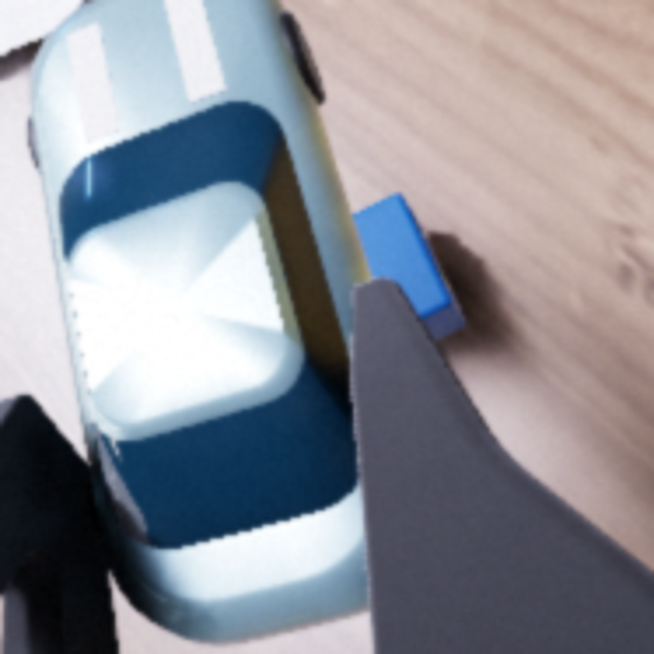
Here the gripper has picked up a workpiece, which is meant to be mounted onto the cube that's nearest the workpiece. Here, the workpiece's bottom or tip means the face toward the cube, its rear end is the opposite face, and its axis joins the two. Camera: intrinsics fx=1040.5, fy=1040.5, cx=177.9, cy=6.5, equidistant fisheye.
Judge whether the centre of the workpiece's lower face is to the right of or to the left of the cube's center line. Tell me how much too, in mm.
Right, 2.4 mm
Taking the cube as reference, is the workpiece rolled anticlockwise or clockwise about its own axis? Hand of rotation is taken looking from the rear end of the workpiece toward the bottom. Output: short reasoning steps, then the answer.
Across its bottom, its midline runs from (97, 337) to (375, 243)
Matched to the cube, that would run from (101, 353) to (369, 228)
So it's rolled about 7° clockwise
=> Clockwise
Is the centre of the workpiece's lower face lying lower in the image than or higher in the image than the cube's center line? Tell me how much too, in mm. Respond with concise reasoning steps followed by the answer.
Bottom at (232, 294), cube at (366, 274)
Gap along the axis ≈ 88.0 mm
Pushed straight on, it lands at (385, 391)
Its miss has a component of 119.0 px toward the bottom of the picture
Scale that way ≈ 5.17 px/mm
Offset = 119.0 / 5.17 = 23.0 mm
=> Lower, 23.0 mm
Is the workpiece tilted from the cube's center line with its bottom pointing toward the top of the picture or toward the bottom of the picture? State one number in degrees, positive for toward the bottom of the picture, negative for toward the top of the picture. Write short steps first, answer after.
Bottom at (232, 294)
20 mm back along its center line: (160, 237)
If it were straight, that would be at (161, 246)
The difference has a component of 9.0 px toward the top of the picture
At about 10.57 px/mm, that's 9.0 / 10.57 = 0.9 mm
Its rear end leans asin(0.9 / 20) = 3° that way, so its bottom points toward the bottom of the picture
=> 3
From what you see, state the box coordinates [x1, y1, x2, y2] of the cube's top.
[282, 187, 455, 363]
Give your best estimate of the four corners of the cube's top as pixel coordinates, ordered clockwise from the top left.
(282, 246), (399, 187), (455, 302), (331, 363)
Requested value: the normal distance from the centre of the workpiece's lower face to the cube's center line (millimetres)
23.2 mm
